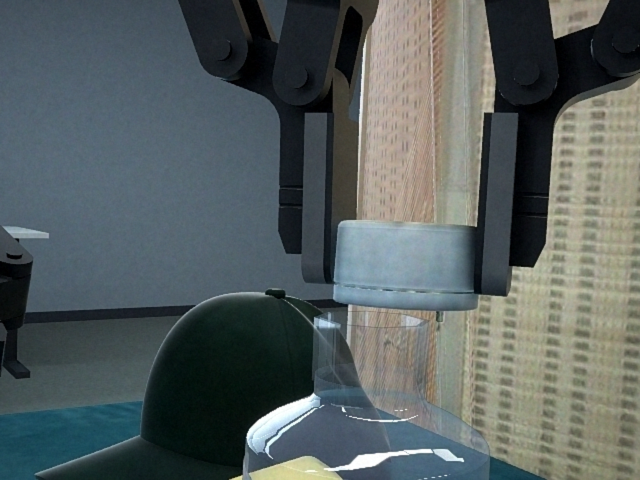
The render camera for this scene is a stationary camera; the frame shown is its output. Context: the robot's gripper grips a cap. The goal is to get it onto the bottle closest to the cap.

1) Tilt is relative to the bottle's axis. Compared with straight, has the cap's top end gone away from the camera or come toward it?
Away

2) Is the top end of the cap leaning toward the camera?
No

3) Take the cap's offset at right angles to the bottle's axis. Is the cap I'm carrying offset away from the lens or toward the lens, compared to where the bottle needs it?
It's offset toward the lens.

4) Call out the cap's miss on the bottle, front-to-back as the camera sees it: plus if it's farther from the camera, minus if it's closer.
-4.2 mm

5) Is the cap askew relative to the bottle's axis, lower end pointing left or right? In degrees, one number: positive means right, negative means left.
0

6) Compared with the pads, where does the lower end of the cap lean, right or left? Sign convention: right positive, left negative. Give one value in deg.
0

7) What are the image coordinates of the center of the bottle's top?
(372, 318)

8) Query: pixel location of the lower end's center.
(404, 304)

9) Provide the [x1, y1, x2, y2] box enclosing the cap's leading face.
[333, 297, 477, 311]

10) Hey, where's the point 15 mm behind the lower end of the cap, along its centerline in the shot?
(408, 235)

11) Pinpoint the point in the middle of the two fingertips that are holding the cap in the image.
(410, 255)

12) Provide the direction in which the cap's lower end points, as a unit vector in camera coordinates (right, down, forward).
[-0.05, 1.00, 0.00]

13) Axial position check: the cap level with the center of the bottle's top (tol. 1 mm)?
No

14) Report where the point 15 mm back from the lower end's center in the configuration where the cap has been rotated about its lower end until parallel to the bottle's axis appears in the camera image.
(407, 236)

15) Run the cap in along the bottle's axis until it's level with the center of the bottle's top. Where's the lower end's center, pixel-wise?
(404, 323)
